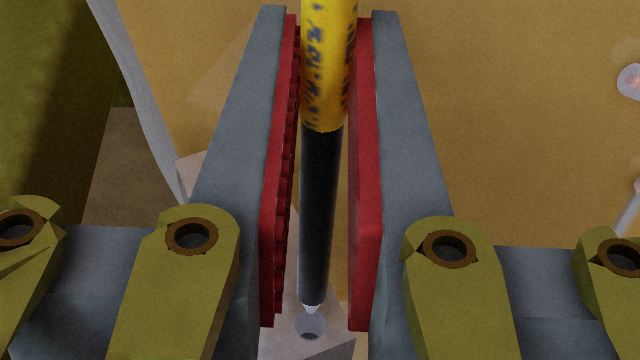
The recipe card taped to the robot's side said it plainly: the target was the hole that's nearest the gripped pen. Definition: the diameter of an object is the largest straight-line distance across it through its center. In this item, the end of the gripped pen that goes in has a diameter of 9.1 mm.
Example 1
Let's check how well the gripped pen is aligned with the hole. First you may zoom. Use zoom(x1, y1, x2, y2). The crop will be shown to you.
zoom(240, 260, 340, 360)
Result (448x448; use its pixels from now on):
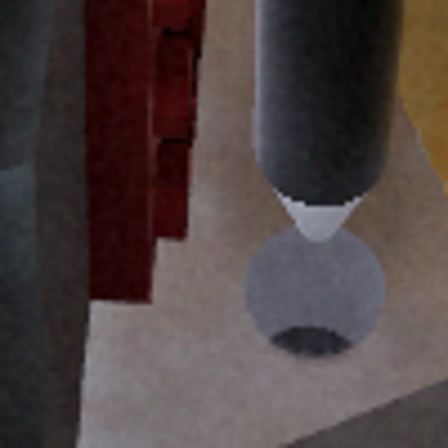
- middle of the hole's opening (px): (314, 289)
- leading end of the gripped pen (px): (317, 232)
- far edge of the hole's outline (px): (319, 222)
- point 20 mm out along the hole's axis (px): (322, 176)
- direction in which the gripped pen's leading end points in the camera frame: [-0.04, 0.58, 0.81]
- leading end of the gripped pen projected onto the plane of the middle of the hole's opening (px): (316, 238)
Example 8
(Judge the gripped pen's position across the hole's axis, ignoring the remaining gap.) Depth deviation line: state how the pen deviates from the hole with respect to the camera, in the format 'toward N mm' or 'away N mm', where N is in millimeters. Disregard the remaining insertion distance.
away 3.7 mm
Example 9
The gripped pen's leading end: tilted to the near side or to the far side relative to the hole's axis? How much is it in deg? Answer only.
3° to the near side
